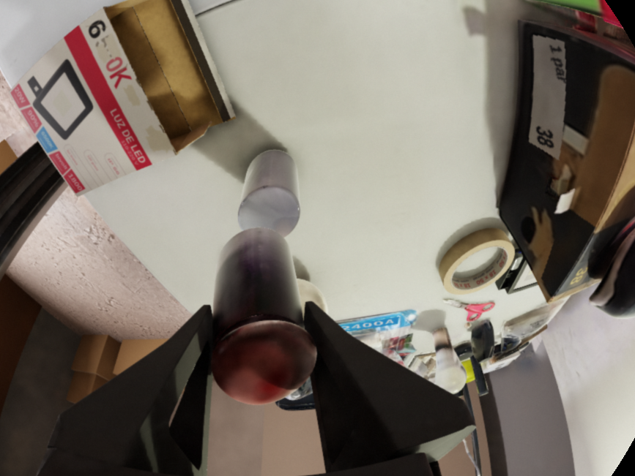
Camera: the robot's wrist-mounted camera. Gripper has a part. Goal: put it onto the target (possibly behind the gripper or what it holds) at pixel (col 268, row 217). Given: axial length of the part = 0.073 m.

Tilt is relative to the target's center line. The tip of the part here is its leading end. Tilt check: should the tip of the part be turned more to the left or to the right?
right
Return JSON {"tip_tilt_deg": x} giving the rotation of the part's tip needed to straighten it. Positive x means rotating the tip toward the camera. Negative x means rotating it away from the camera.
{"tip_tilt_deg": 18.1}
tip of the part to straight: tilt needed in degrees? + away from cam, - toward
-18.1°
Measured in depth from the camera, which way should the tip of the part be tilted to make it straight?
Toward the camera
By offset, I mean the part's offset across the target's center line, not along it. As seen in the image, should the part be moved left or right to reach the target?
Right
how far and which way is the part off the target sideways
6 mm left
